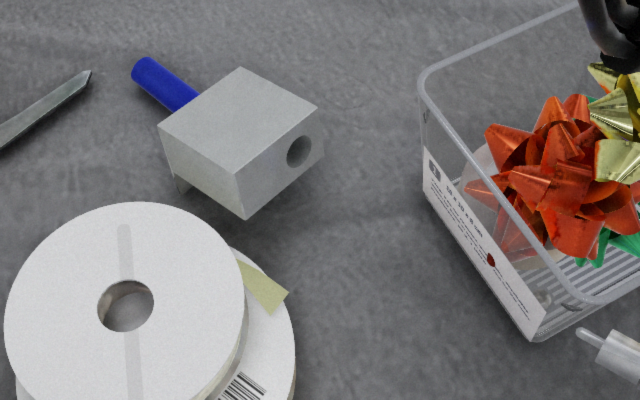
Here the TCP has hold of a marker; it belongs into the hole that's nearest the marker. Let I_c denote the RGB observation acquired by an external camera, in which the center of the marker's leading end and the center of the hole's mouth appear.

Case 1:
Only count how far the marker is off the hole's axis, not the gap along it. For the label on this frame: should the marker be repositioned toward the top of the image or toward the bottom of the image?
Top
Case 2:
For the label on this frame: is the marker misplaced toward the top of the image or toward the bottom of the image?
Bottom
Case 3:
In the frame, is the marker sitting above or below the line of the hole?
Below
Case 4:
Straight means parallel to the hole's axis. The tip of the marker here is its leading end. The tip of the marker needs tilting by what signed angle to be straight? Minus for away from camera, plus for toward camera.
-6°
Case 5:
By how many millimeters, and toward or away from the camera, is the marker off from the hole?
2.9 mm toward the camera.
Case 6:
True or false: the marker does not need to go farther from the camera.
False
